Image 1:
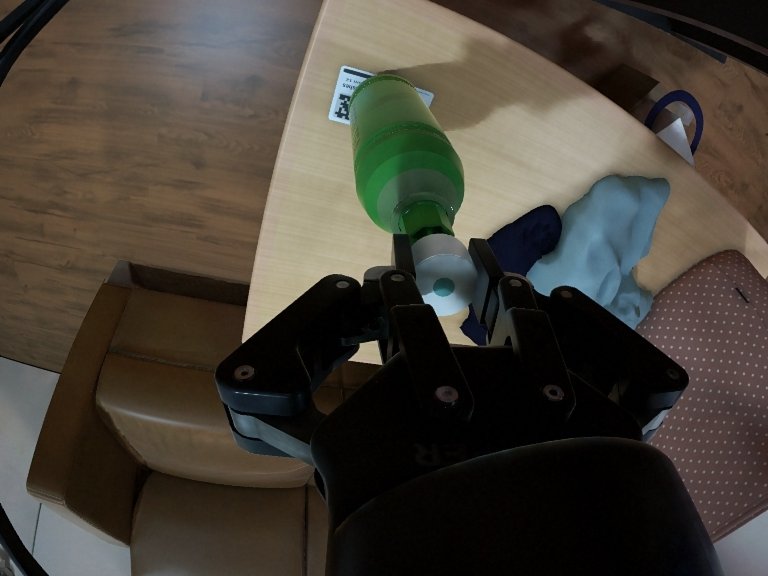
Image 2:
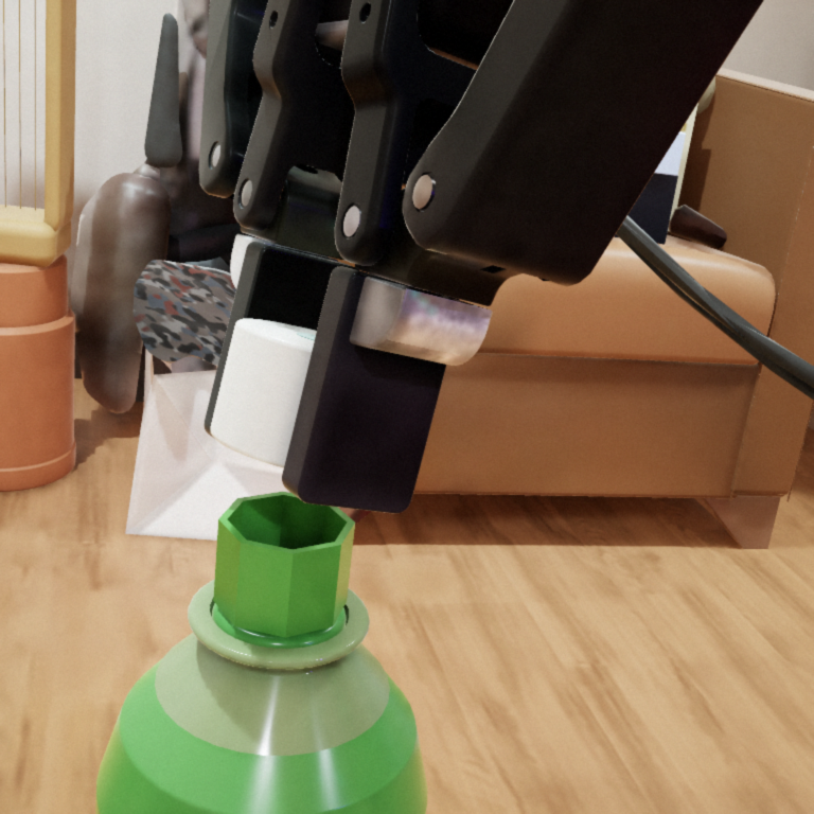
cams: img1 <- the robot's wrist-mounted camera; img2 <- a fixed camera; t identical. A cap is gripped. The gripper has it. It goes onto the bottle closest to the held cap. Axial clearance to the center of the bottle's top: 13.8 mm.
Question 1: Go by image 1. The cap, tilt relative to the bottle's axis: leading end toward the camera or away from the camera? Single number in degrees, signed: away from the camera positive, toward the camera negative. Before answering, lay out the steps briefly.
Leading end at [437, 263]
20 mm back along its center line: [443, 286]
If it were straight, that would be at [446, 295]
The difference has a component of 8.1 px toward the camera
At about 1.63 px/mm, that's 8.1 / 1.63 = 5.0 mm
Its back end leans asin(5.0 / 20) = 14° that way, so its leading end points away from the camera
Final answer: +14
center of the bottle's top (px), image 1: [430, 243]
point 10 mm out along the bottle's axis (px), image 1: [434, 257]
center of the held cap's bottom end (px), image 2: [292, 452]
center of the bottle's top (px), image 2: [287, 520]
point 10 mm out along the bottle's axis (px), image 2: [292, 470]
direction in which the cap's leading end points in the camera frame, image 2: [-0.26, 0.96, 0.14]
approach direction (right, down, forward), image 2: [-0.11, 0.93, 0.35]
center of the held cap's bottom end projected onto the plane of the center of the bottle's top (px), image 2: [286, 522]
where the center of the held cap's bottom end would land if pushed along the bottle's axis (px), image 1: [431, 244]
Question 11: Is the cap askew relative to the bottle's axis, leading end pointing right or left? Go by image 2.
left
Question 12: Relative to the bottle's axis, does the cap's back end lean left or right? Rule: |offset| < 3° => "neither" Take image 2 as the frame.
right
